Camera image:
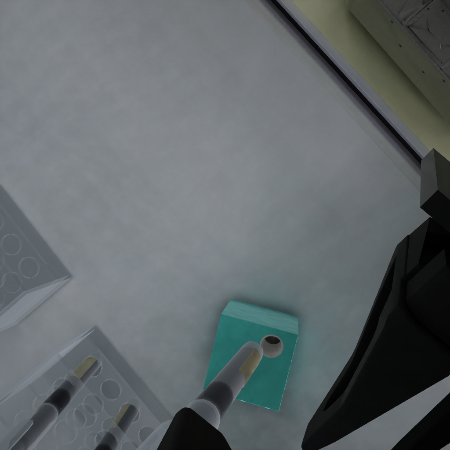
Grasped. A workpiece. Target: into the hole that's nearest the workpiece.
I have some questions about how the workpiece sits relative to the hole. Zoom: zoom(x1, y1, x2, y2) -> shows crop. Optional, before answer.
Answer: zoom(200, 270, 310, 380)
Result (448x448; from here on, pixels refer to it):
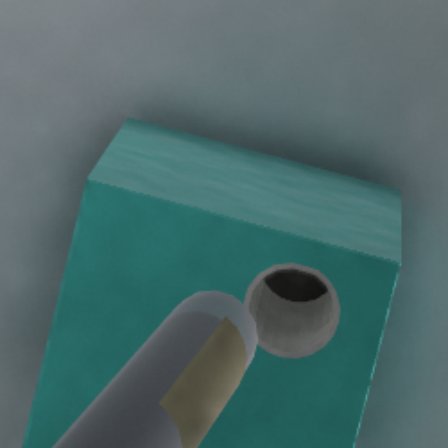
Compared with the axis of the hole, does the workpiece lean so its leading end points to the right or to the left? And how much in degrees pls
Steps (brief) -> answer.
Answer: Leading end at (217, 329)
30 mm back along its center line: (159, 405)
If it were straight, that would be at (191, 418)
The difference has a component of 32.4 px to the left
At about 10.64 px/mm, that's 32.4 / 10.64 = 3.0 mm
Its rear end leans asin(3.0 / 30) = 6° that way, so its leading end points to the right
Final answer: Right, 6°
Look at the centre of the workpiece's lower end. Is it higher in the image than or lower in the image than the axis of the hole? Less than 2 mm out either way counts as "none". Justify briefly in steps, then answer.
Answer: Leading end at (217, 329), hole at (290, 309)
Gap along the axis ≈ 40.2 mm
Pushed straight in, it lands at (243, 240)
Its miss has a component of 67.4 px toward the top of the picture
Scale that way ≈ 7.87 px/mm
Offset = 67.4 / 7.87 = 8.6 mm
Final answer: Higher
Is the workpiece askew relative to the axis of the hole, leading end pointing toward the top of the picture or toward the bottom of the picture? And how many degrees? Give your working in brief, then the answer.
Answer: Leading end at (217, 329)
30 mm back along its center line: (159, 405)
If it were straight, that would be at (191, 418)
The difference has a component of 11.1 px toward the top of the picture
At about 10.5 px/mm, that's 11.1 / 10.5 = 1.1 mm
Its rear end leans asin(1.1 / 30) = 2° that way, so its leading end points toward the bottom of the picture
Final answer: Down, 2°
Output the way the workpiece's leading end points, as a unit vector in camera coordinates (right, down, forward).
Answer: [0.23, -0.01, 0.97]
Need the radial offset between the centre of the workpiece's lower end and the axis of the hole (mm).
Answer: 10.4 mm
